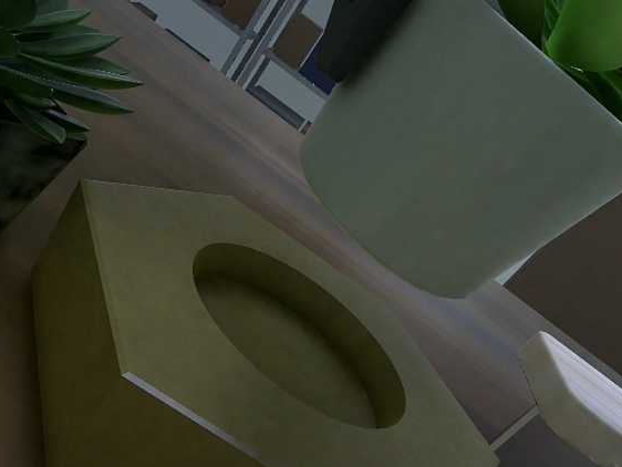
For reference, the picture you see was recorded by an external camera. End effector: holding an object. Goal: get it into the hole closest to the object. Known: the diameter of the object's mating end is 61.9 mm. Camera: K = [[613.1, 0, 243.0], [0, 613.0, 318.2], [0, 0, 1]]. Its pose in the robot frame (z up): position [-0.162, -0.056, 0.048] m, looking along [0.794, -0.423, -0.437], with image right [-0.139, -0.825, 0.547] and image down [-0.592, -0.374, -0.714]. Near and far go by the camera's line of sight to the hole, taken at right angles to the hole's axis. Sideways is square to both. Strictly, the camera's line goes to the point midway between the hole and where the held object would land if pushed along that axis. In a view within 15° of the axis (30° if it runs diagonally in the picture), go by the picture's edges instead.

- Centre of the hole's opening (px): (303, 326)
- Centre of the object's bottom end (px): (383, 218)
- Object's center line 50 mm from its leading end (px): (537, 56)
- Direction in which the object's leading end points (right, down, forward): [-0.56, 0.63, 0.54]
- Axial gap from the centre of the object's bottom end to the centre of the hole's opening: 30.8 mm
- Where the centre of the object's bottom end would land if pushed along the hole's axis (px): (314, 302)

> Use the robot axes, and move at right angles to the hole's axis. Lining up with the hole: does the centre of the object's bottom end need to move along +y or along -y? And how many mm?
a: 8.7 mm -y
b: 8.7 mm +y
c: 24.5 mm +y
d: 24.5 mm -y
b

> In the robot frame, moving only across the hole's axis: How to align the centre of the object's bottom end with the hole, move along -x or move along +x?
-x

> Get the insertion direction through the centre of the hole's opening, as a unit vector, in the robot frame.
[0.00, 0.00, -1.00]

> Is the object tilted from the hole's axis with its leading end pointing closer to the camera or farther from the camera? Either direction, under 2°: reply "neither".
Farther

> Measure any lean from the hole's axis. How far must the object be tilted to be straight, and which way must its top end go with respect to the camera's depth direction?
6.4 degrees, top end away from the camera

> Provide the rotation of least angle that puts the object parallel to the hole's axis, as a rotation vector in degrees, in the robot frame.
[0, 8, 0]

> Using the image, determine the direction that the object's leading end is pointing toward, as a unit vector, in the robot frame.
[0.13, 0.00, -0.99]

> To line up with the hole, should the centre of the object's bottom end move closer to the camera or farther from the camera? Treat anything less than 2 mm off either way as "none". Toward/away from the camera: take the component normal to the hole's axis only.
Closer

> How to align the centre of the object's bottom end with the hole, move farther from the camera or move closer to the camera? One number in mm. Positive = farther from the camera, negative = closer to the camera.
-18.9
